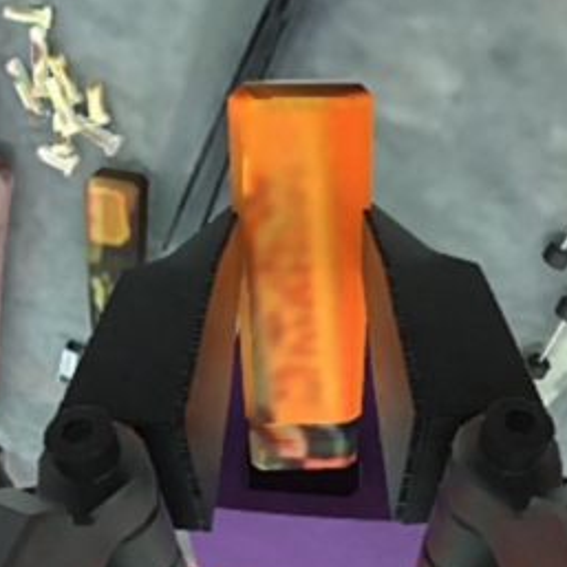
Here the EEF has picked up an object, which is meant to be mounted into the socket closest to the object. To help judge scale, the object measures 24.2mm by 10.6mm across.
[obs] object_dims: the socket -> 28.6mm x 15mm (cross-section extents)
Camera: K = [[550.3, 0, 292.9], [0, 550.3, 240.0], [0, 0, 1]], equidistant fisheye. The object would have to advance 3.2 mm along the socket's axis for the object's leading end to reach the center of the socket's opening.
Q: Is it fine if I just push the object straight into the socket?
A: No. Tilt the object's rear end 6° nearer to the camera, pivoting on its leading end. Turn it 8° clockwise, as seen from its rear end. Then slide it straight in.
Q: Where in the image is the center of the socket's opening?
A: (300, 468)
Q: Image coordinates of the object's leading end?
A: (303, 458)
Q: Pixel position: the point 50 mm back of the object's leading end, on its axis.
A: (301, 257)
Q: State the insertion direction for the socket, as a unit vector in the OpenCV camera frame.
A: [0.01, 0.90, 0.44]
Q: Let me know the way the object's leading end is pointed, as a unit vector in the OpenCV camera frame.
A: [0.01, 0.94, 0.35]
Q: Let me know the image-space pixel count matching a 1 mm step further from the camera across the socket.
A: 3.2
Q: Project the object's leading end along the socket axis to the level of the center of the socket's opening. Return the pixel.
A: (303, 467)
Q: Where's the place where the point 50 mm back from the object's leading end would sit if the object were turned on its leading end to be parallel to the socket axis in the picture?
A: (303, 269)
